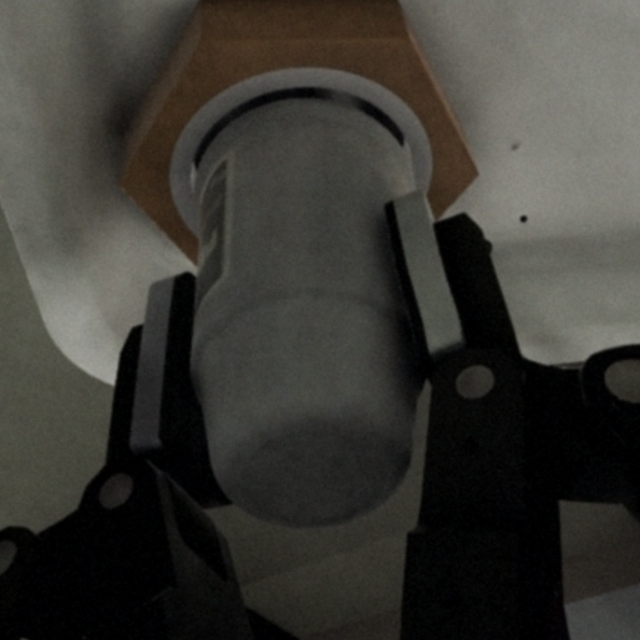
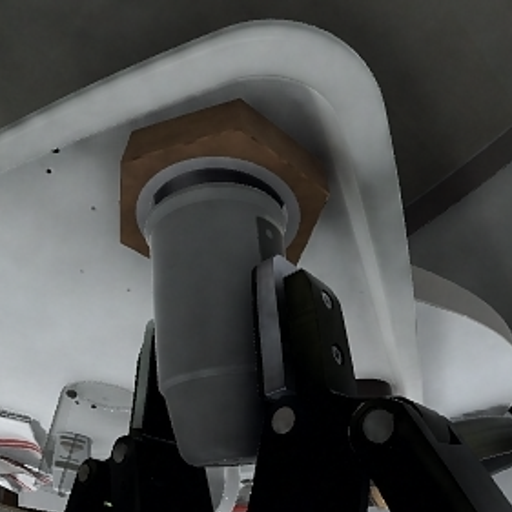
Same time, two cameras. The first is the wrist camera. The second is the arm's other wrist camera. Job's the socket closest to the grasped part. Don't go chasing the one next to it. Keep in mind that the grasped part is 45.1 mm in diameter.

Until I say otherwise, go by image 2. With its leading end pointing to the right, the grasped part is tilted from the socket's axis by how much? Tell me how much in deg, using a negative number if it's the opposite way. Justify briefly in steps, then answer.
Leading end at [215, 228]
50 mm back along its center line: [230, 378]
If it were straight, that would be at [207, 372]
The difference has a component of 23.7 px to the right
At about 3.94 px/mm, that's 23.7 / 3.94 = 6.0 mm
Its rear end leans asin(6.0 / 50) = 7° that way, so its leading end points to the left
Final answer: -7

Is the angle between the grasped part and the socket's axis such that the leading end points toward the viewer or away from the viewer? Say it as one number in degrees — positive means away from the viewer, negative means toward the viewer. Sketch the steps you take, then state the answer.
If it were straight, the grasped part would be seen about 47° from end-on
It's seen about 53° from end-on
Its rear end leans 53 - 47 = 6° away from the viewer, so its leading end points toward the viewer
Final answer: -6

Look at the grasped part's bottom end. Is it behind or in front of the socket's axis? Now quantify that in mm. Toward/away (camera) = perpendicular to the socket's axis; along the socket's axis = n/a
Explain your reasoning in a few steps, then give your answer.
Image 2: leading end at [215, 228], socket at [217, 222]
Image 1: leading end at [305, 196], socket at [302, 181]
Let g be the gap along the axis, d the offset away from image 2's camera, and s the offset to the right in image 2
s ≈ -0.6 mm
In image 2 it looks 2.0 mm out along the axis: 0.72 g + 0.69 d = 2.0
In image 1 it looks 3.2 mm out along the axis: 0.64 g - 0.67 d - 0.38 s = 3.2
Solving: g = 3.7 mm, d = -0.9 mm
Final answer: in front, 0.9 mm
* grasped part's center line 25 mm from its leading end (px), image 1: [306, 270]
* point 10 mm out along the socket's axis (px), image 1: [306, 213]
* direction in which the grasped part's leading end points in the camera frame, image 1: [-0.04, -0.61, 0.79]
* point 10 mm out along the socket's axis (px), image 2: [216, 245]
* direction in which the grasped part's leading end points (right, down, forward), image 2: [-0.11, -0.69, 0.72]
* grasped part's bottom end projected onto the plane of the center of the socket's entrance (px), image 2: [215, 220]
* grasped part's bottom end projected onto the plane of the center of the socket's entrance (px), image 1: [303, 185]
